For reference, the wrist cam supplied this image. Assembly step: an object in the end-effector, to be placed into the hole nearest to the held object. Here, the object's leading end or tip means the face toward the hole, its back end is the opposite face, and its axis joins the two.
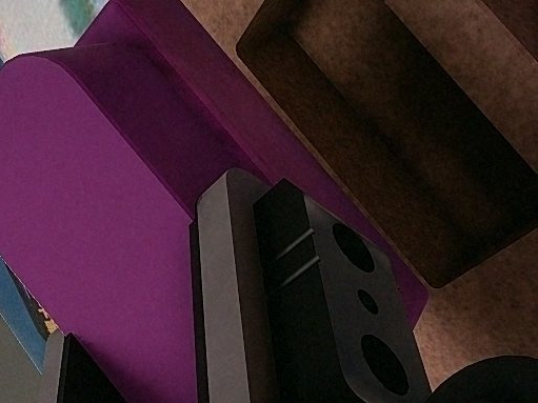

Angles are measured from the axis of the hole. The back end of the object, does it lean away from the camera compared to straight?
No

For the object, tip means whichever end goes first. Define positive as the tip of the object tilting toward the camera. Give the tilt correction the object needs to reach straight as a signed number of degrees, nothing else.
24

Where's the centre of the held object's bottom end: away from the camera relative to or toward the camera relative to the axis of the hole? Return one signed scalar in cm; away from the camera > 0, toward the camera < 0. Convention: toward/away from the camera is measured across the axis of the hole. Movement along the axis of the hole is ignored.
0.59

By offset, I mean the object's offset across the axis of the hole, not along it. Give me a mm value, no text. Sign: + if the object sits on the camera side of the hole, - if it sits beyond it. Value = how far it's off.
-5.9

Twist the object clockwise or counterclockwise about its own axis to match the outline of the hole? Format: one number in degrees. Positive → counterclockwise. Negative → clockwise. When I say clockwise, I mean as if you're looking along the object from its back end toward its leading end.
2

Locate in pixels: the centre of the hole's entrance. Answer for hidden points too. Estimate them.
[378, 119]

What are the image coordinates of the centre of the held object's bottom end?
[233, 204]

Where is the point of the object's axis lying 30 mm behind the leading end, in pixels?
[150, 256]

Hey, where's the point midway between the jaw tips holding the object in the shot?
[191, 322]

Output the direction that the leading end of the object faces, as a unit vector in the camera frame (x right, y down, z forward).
[0.48, -0.34, 0.81]

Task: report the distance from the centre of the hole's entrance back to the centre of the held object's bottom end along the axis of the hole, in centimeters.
3.45 cm

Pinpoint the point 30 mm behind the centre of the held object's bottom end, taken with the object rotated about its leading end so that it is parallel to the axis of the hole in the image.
[97, 286]

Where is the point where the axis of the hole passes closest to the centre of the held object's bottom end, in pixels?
[255, 194]

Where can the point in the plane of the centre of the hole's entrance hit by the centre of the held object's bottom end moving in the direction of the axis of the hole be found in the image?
[354, 130]
